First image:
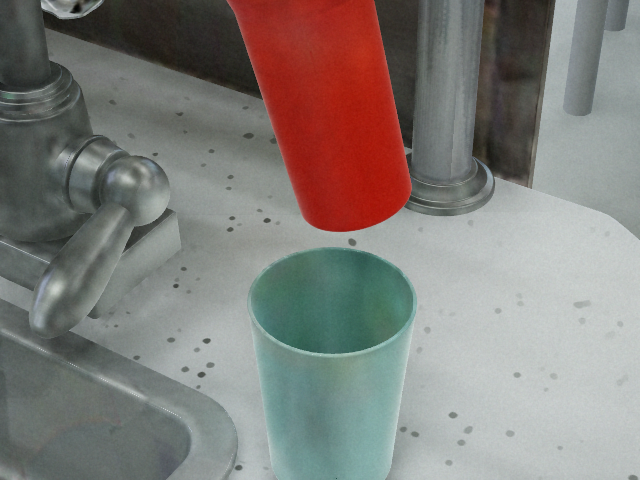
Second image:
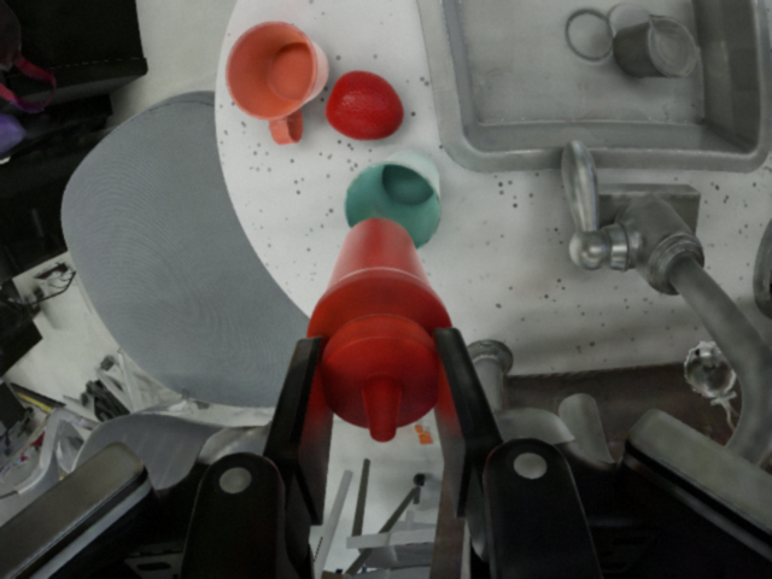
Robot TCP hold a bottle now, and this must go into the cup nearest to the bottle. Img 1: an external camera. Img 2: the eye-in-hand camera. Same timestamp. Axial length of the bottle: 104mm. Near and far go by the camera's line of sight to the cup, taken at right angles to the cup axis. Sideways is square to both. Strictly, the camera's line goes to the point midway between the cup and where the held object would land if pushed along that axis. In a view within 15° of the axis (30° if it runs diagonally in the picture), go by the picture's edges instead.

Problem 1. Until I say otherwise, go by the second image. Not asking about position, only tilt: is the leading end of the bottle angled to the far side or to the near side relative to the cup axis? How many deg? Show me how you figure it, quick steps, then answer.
Leading end at (377, 252)
50 mm back along its center line: (379, 304)
If it were straight, that would be at (345, 318)
The difference has a component of 24.9 px to the near side
At about 2.57 px/mm, that's 24.9 / 2.57 = 9.7 mm
Its rear end leans asin(9.7 / 50) = 11° that way, so its leading end points to the far side
Final answer: Far side, 11°

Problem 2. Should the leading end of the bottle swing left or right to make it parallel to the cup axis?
Right

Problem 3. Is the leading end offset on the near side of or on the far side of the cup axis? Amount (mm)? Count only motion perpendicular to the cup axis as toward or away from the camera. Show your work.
The second image: leading end at (377, 252), cup at (391, 210)
The first image: leading end at (356, 201), cup at (332, 298)
Let g be the gap along the axis, d the offset away from the second image's camera, and s the offset to the right in the second image
s ≈ 3.5 mm
In the second image it looks 18.4 mm out along the axis: 0.36 g + 0.93 d - 0.02 s = 18.4
In the first image it looks 26.4 mm out along the axis: 0.76 g + 0.25 d + 0.6 s = 26.4
Solving: g = 29.2 mm, d = 8.6 mm
Final answer: Far side, 8.6 mm
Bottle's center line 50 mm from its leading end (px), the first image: (313, 37)
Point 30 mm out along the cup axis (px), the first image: (332, 212)
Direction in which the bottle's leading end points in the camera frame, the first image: [0.24, 0.81, 0.54]
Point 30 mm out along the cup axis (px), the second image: (378, 233)
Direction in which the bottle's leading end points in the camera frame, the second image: [-0.03, -0.41, 0.91]
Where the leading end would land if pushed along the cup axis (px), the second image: (390, 227)
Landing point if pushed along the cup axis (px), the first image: (355, 283)

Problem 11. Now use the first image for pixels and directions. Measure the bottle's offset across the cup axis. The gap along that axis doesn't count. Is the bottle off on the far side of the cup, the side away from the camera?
Yes

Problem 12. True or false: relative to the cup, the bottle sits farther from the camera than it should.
True
